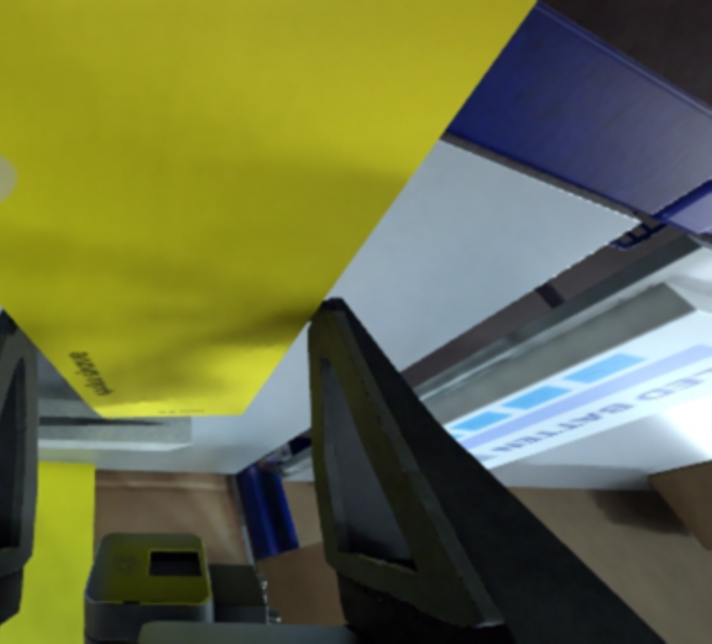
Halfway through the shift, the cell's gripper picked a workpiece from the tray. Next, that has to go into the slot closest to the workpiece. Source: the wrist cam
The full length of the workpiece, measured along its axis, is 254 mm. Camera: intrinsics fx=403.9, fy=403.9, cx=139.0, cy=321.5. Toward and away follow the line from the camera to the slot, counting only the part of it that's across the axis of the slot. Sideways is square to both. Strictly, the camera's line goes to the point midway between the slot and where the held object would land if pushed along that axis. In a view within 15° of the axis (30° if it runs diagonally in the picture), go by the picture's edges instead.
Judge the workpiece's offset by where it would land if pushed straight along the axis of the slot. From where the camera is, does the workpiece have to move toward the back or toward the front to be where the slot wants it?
front
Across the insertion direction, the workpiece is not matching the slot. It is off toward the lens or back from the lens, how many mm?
Back from the lens, 26.6 mm.
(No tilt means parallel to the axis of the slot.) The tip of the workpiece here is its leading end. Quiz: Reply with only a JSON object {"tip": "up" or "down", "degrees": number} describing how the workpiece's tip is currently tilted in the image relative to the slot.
{"tip": "down", "degrees": 12}
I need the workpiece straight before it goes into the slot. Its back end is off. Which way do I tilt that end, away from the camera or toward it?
Away from the camera.
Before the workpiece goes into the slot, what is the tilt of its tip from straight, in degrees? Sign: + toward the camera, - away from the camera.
-21°
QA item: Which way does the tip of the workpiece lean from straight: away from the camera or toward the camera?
The tip leans 21° away from the camera.
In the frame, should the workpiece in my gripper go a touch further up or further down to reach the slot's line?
up
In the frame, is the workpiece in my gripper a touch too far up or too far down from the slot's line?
down
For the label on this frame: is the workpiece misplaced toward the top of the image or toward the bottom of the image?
Bottom
